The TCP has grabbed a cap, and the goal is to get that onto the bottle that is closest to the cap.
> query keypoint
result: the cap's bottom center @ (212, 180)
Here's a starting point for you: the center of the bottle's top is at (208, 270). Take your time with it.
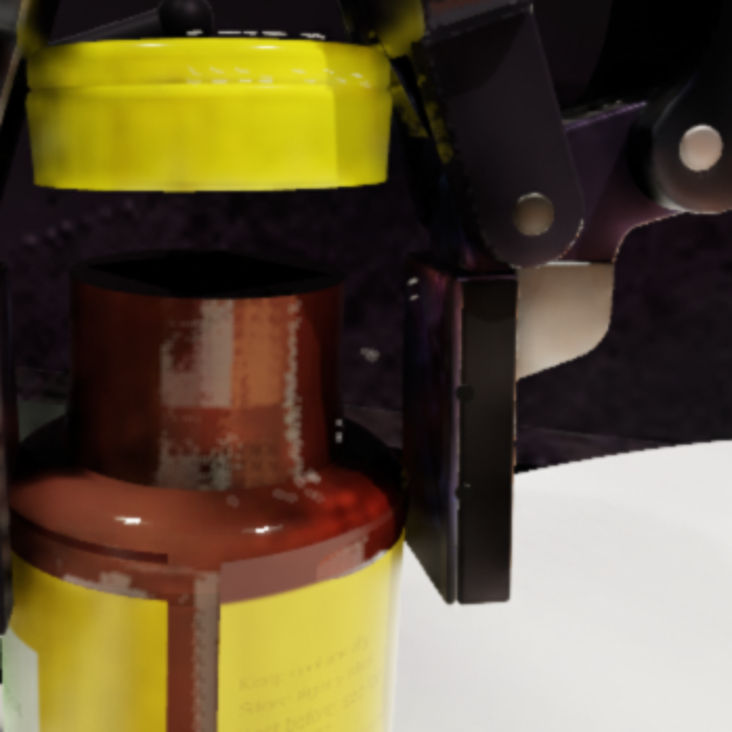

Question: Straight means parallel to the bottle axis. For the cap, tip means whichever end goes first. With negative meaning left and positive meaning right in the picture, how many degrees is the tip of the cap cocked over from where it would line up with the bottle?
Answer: 2°
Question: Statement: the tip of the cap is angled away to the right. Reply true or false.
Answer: true
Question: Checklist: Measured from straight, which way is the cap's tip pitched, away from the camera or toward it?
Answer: The tip is pitched 2° toward the camera.
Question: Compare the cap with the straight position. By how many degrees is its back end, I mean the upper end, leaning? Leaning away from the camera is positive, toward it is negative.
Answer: +2°
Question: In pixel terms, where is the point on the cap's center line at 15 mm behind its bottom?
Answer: (210, 44)
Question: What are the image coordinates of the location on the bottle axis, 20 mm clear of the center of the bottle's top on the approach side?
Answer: (211, 97)
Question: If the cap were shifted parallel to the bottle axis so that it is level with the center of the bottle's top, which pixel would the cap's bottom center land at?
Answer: (211, 273)
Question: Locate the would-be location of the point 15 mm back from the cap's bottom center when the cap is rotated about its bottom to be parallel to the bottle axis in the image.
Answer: (214, 44)
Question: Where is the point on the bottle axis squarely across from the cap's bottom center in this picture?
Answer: (209, 178)
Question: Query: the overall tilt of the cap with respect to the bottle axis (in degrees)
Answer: 3°
